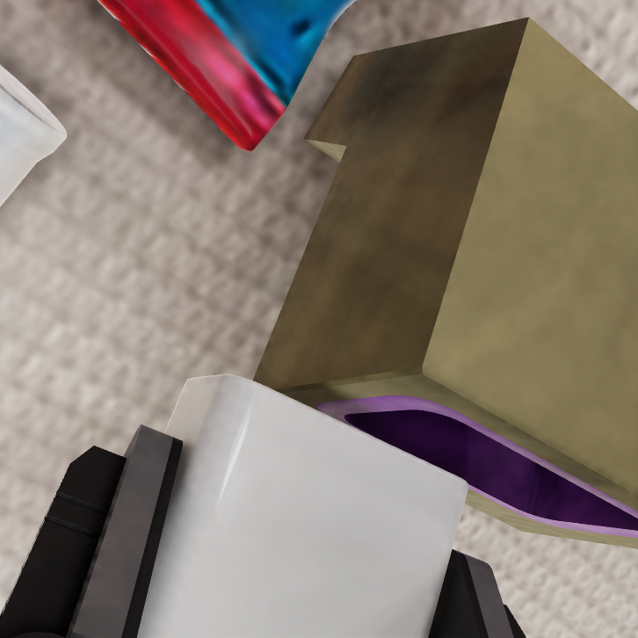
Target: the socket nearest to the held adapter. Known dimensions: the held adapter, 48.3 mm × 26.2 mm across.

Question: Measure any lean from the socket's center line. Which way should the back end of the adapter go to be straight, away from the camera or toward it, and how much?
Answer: Toward the camera, 3.2 degrees.
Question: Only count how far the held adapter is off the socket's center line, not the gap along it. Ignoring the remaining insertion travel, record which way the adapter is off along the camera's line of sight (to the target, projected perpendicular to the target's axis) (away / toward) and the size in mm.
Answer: Toward, 3.5 mm
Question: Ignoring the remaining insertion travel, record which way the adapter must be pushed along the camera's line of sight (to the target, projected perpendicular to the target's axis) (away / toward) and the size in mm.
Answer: Away, 3.5 mm
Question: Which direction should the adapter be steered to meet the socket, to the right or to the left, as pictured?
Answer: It should be steered to the right.
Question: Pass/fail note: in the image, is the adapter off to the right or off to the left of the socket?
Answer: Off to the left
